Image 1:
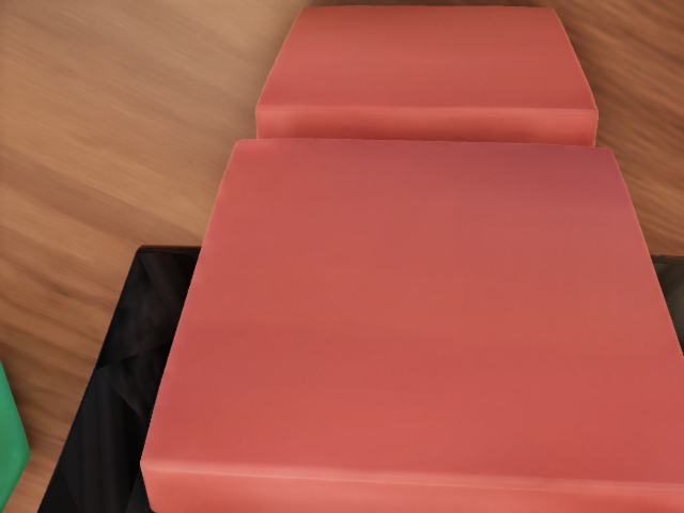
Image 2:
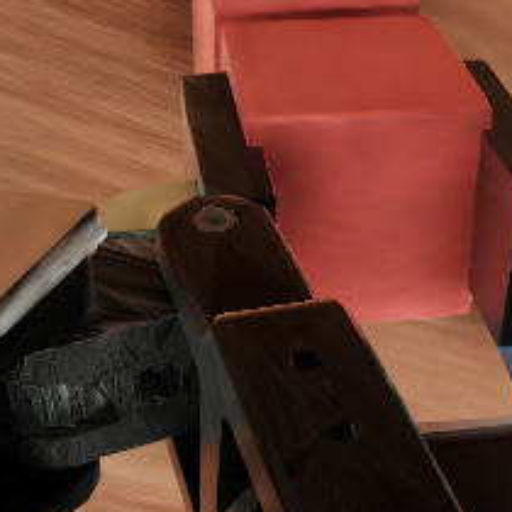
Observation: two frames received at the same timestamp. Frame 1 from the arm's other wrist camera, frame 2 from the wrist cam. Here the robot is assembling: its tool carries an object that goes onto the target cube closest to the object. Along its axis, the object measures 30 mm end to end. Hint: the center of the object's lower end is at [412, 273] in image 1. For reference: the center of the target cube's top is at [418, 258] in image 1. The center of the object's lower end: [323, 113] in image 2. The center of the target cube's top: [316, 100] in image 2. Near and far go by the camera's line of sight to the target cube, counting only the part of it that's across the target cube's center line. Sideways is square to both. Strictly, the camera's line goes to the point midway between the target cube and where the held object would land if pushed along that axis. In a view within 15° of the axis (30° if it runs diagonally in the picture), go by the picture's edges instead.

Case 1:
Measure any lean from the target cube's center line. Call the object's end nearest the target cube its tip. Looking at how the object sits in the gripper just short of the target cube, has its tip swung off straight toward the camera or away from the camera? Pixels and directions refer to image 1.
Its tip has swung 8° toward the camera.

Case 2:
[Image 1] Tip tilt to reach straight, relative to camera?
8° away from the camera.
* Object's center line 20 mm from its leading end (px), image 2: [351, 181]
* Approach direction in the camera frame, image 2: [0.00, -0.50, 0.86]
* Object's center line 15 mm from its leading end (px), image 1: [412, 411]

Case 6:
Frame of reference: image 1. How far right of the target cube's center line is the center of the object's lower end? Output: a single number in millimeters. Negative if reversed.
-0.5
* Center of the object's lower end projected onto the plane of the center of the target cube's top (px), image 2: [319, 102]

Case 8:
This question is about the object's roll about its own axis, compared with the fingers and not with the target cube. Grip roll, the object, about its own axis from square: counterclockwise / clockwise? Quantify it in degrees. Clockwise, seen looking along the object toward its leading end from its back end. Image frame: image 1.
0°
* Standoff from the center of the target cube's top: 2.9 mm
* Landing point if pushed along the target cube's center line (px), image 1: [413, 254]
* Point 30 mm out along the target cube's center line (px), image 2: [361, 232]

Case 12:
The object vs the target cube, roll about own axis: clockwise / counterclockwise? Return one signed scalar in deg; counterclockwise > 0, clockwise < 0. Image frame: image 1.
-1

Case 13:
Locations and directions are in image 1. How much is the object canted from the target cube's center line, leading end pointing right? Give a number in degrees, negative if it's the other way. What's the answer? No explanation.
-1

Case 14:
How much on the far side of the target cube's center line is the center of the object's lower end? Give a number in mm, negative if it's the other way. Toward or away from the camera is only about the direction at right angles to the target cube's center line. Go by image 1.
-0.3

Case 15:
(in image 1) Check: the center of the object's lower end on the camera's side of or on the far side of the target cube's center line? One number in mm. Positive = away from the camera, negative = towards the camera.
-0.3
